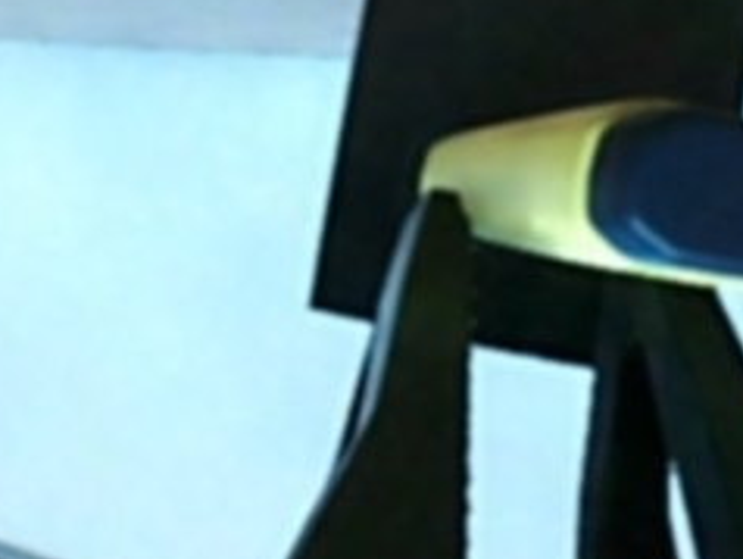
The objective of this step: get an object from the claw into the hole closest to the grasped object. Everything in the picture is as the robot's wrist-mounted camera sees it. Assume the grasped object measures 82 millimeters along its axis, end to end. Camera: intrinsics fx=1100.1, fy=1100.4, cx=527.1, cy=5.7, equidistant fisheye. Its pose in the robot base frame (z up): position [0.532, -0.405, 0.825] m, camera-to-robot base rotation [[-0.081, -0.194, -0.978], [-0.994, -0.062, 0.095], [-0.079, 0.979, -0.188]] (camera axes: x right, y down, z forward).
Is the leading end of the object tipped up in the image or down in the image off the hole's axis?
up
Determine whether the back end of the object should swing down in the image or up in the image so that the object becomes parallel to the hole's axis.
up
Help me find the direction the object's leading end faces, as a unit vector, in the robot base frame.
[-0.95, 0.31, -0.01]
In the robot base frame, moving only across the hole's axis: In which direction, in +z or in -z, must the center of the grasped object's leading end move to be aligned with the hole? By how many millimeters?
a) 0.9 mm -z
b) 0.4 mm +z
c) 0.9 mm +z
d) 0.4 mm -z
c
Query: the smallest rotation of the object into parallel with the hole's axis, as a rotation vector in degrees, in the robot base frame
[0, 1, 25]
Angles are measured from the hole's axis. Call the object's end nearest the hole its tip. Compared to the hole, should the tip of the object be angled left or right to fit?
Right.
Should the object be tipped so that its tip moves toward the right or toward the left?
Its tip should move toward the right.
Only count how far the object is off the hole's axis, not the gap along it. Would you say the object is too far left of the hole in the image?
No
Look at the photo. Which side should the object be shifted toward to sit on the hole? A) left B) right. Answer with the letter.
A
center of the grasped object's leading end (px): [507, 191]
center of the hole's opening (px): [499, 197]
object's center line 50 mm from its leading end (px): [617, 195]
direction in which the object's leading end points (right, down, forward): [-0.23, 0.15, 0.96]
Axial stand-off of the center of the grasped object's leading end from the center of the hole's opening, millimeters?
Hard to tell from nearly end-on: probably 8 to 26 mm. A side view would settle it.
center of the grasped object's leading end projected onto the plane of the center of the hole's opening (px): [522, 193]
